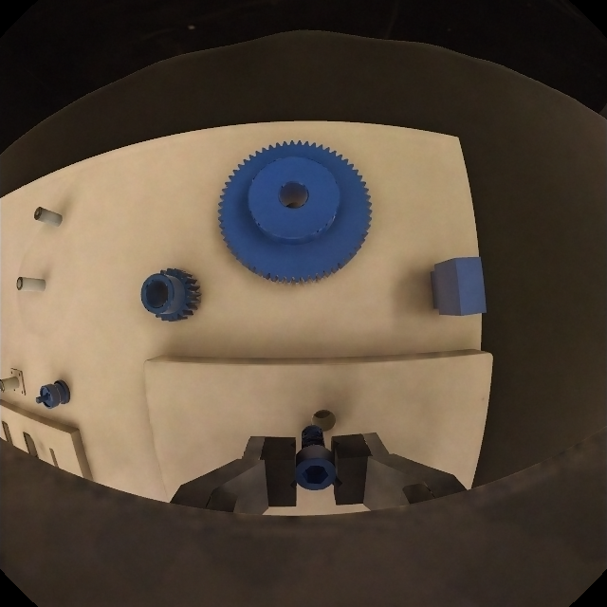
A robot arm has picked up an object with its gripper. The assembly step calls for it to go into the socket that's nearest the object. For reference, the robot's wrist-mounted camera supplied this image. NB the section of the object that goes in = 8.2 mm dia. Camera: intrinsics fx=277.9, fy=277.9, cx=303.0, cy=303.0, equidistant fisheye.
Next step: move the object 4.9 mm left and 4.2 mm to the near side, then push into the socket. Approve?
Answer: Not yet. That move goes the wrong way. Shift the object 4.9 mm right and 4.2 mm to the near side. Then guide it straight in.
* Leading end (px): (312, 433)
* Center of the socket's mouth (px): (323, 420)
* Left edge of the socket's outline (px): (311, 422)
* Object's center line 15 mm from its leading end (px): (313, 453)
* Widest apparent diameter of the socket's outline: 24 px
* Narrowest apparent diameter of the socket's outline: 21 px
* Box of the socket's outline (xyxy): [311, 410, 335, 431]
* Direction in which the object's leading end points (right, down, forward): [0.00, 0.00, 1.00]
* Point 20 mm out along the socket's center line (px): (327, 444)
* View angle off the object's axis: 27°
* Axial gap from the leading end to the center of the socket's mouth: 1.7 mm
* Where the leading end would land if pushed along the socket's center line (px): (312, 432)
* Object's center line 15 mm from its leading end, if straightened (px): (313, 452)
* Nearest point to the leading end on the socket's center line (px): (323, 422)
